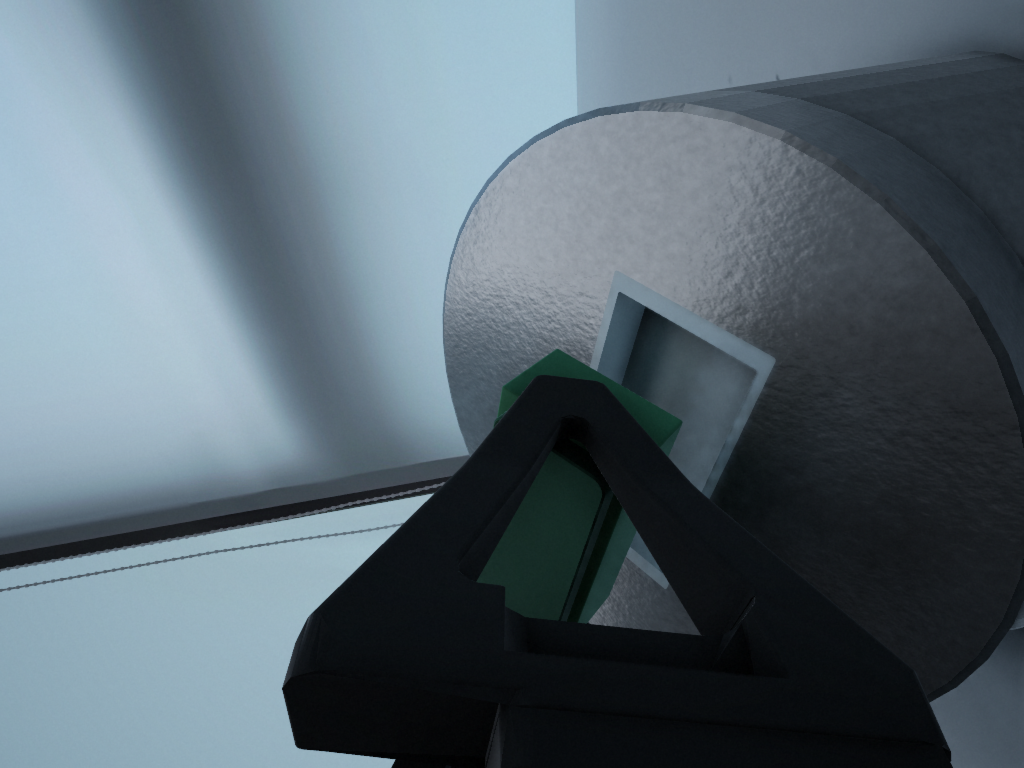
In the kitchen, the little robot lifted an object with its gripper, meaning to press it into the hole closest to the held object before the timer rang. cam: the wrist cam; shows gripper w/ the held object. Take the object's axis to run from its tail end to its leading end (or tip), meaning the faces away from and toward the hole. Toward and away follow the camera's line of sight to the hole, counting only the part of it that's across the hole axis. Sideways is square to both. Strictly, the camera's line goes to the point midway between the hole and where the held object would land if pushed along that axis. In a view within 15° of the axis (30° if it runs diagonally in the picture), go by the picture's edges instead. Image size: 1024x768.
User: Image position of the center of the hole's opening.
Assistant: (642, 443)
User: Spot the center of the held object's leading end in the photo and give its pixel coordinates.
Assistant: (585, 483)
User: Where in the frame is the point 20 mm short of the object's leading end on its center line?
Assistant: (535, 531)
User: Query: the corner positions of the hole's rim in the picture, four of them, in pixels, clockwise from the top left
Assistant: (618, 290), (757, 370), (663, 574), (563, 492)
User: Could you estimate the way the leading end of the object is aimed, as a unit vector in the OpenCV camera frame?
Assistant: [0.62, -0.43, 0.66]
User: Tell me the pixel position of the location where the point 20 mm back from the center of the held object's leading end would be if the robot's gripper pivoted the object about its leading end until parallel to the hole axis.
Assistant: (527, 523)
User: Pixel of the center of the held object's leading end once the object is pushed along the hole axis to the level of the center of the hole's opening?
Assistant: (623, 455)
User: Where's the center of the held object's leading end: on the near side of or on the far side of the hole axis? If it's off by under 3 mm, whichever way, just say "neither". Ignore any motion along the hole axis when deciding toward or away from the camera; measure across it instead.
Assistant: far side
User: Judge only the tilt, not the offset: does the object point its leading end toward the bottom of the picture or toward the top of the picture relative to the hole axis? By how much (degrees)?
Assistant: up, 7 deg
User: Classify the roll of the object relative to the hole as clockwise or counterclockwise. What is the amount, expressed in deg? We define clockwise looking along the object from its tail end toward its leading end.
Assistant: clockwise, 1 deg
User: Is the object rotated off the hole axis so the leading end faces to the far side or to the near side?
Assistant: far side
